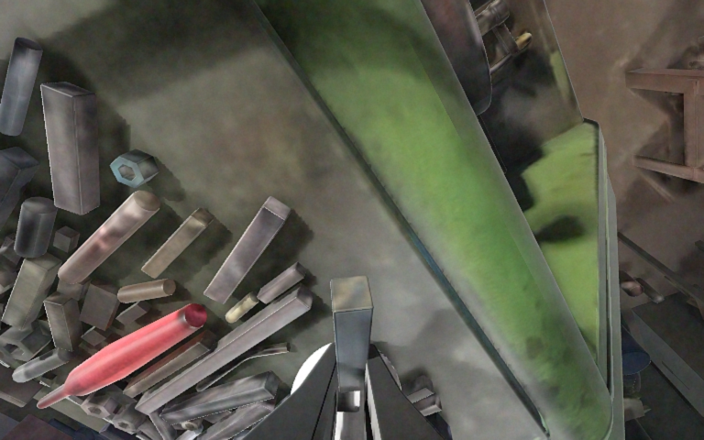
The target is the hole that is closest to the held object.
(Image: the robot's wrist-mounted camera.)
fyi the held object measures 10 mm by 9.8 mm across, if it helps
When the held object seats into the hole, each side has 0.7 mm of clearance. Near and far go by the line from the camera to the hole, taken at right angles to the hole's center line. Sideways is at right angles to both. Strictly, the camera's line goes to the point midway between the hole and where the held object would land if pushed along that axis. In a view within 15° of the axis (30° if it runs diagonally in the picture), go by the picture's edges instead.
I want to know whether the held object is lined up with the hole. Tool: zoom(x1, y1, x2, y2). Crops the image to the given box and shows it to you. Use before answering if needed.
zoom(290, 280, 420, 410)
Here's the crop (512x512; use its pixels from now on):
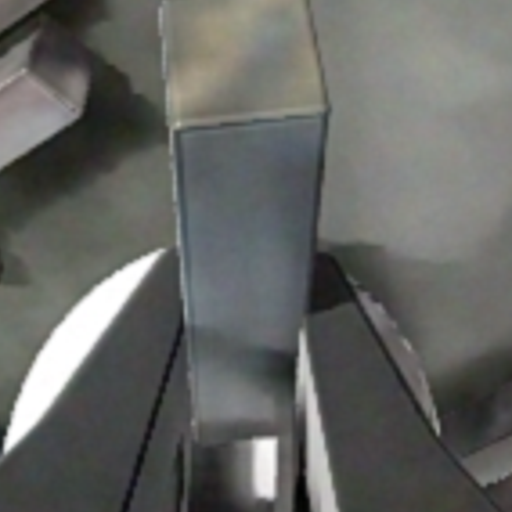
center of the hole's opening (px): (218, 453)
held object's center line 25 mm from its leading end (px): (241, 279)
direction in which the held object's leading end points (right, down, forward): [0.00, 0.72, 0.69]
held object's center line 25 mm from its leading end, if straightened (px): (208, 282)
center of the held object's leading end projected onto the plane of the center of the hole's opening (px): (245, 401)
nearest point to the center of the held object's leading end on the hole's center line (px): (212, 439)

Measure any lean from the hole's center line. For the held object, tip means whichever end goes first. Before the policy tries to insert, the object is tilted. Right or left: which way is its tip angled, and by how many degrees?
Left, 6 degrees

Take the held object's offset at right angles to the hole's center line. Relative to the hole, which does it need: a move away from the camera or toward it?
toward

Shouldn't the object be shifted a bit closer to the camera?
Yes

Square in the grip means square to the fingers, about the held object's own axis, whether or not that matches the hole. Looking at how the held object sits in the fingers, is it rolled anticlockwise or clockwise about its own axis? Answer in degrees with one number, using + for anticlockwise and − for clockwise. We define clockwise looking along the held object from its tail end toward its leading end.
9

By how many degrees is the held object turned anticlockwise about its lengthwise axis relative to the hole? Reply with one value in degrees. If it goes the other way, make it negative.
9

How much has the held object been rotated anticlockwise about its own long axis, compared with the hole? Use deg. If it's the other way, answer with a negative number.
9
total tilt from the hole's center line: 6°
